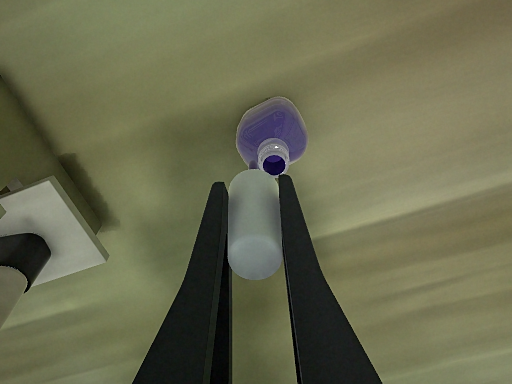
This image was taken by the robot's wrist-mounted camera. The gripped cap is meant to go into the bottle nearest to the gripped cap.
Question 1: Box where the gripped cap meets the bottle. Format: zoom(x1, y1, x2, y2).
zoom(200, 110, 300, 210)
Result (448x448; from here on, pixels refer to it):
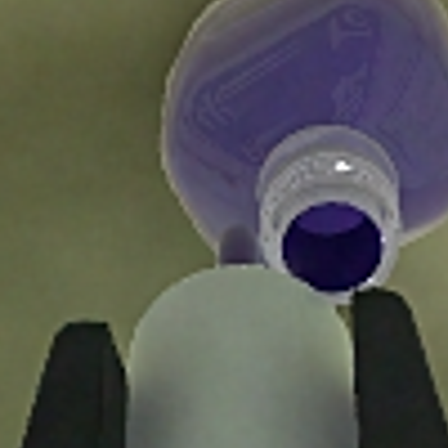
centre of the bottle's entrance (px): [332, 249]
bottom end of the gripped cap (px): [238, 240]
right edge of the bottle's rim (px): [382, 247]
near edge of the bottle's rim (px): [331, 203]
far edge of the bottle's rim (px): [333, 293]
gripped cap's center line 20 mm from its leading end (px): [240, 328]
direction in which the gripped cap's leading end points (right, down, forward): [-0.01, -0.41, 0.91]
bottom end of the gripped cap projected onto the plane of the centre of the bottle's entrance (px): [238, 227]
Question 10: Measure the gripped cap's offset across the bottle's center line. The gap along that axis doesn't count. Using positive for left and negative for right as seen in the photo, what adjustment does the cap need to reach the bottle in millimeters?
-8.4 mm
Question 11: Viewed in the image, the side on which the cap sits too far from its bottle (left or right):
Left
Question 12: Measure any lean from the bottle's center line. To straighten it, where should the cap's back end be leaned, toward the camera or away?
It should be leaned away from the camera.
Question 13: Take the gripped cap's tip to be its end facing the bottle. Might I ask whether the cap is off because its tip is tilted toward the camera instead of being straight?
No
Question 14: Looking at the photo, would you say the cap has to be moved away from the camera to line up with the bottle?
Yes
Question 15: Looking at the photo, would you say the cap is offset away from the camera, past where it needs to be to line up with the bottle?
No
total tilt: 5 degrees
